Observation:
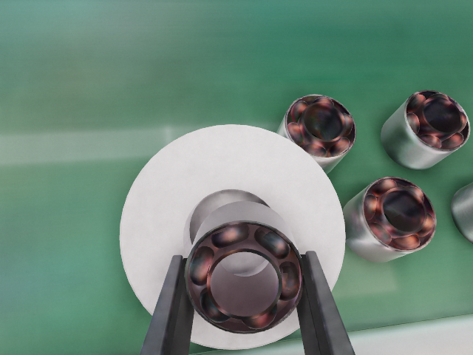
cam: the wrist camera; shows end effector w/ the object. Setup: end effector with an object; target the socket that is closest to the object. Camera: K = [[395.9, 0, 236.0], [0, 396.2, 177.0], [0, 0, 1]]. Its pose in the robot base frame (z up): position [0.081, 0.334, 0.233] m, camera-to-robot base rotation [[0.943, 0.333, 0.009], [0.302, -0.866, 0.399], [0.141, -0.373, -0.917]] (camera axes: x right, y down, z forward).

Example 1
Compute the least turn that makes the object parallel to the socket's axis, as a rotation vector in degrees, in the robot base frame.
[-8, -2, -1]
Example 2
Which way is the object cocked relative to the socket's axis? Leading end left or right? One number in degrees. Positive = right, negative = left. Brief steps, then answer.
Leading end at (244, 249)
30 mm back along its center line: (244, 276)
If it were straight, that would be at (244, 265)
The difference has a component of 0.0 px left
At about 2.65 px/mm, that's 0.0 / 2.65 = 0.0 mm
Its rear end leans asin(0.0 / 30) = 0° that way
So: 0
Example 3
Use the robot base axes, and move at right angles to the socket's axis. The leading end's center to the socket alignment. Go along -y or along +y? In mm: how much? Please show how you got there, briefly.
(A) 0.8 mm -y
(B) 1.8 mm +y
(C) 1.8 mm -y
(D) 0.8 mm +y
Move right ≈ -5.7 mm, along [0.94, 0.30, 0.16]
Move down in the image ≈ -4.1 mm, along [0.33, -0.86, -0.40]
y: -5.7 × 0.3 + -4.1 × -0.86 = 1.8 mm
So: B
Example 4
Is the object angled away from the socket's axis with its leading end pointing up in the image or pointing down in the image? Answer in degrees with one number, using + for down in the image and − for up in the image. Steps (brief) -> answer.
Leading end at (244, 249)
30 mm back along its center line: (244, 276)
If it were straight, that would be at (244, 265)
The difference has a component of 11.1 px down in the image
At about 2.63 px/mm, that's 11.1 / 2.63 = 4.2 mm
Its rear end leans asin(4.2 / 30) = 8° that way, so its leading end points up in the image
So: -8
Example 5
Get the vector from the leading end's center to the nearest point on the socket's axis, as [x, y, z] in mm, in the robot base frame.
[-6.8, 1.8, 0.7]
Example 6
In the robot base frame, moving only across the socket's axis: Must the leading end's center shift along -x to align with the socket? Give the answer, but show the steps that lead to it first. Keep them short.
Move right ≈ -5.7 mm, along [0.94, 0.30, 0.16]
Move down in the image ≈ -4.1 mm, along [0.33, -0.86, -0.40]
x: -5.7 × 0.94 + -4.1 × 0.33 = -6.7 mm
So: Yes
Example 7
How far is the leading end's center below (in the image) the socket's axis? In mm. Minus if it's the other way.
4.1
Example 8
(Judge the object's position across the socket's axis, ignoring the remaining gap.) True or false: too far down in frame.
True
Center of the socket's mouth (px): (231, 238)
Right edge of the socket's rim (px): (281, 238)
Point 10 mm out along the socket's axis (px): (231, 242)
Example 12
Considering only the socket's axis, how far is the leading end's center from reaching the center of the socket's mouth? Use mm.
Hard to tell when looking along the axis: roughly 0 to 13 mm. A look from the side would help.
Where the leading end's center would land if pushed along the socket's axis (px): (244, 246)
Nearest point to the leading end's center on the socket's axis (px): (231, 240)
